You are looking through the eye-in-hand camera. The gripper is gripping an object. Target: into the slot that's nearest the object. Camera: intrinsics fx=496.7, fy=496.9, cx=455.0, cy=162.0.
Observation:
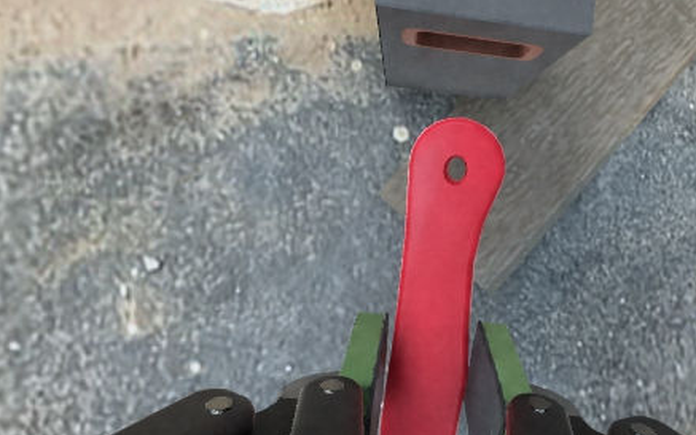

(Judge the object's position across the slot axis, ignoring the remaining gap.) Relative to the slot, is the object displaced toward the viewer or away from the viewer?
Toward the viewer
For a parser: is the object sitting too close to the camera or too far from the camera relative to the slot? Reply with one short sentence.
It is too close to the camera.
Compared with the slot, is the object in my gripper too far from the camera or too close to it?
It's too close to the camera.
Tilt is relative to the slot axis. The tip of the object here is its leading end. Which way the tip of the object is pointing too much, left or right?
It points too much to the right.
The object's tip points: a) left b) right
b
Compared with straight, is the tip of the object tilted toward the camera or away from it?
The tip is tilted 6.3° toward the camera.
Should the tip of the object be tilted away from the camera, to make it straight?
Yes
